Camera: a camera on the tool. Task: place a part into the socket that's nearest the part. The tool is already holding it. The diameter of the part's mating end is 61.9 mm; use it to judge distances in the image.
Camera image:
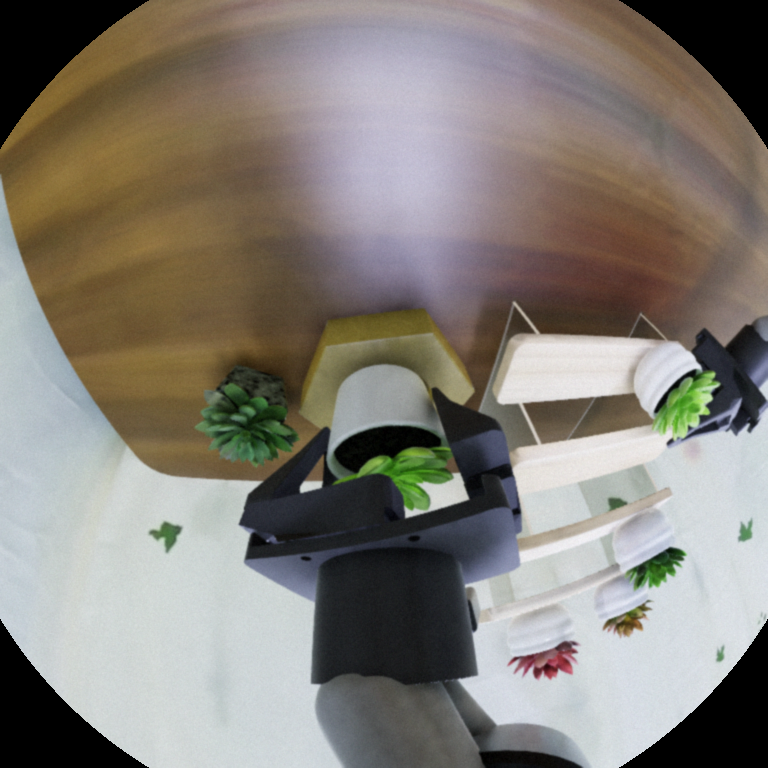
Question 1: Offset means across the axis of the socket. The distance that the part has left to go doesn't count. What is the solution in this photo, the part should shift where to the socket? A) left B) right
B
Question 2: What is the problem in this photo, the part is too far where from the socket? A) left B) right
A
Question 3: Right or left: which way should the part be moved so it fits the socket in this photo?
right
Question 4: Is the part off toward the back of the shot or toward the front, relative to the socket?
Toward the front
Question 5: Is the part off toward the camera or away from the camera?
toward the camera
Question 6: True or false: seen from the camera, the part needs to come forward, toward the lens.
False
